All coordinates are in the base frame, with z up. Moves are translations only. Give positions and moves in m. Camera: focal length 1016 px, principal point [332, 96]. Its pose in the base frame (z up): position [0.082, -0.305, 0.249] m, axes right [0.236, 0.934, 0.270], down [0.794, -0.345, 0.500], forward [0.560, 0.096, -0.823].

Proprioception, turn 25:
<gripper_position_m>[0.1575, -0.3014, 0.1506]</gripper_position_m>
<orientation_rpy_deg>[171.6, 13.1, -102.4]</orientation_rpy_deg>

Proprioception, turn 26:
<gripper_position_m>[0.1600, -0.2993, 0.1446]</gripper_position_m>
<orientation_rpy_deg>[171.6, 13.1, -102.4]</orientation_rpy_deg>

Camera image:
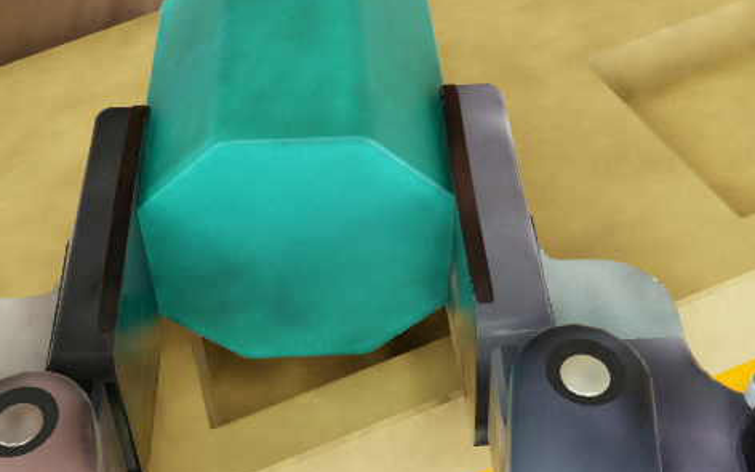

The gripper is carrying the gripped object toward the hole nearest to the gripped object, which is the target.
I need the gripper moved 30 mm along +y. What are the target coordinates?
[0.1600, -0.2693, 0.1446]
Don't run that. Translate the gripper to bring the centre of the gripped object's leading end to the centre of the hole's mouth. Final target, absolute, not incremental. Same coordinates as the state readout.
[0.1649, -0.2991, 0.1449]
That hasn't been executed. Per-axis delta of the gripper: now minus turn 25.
[0.0025, 0.0021, -0.0060]
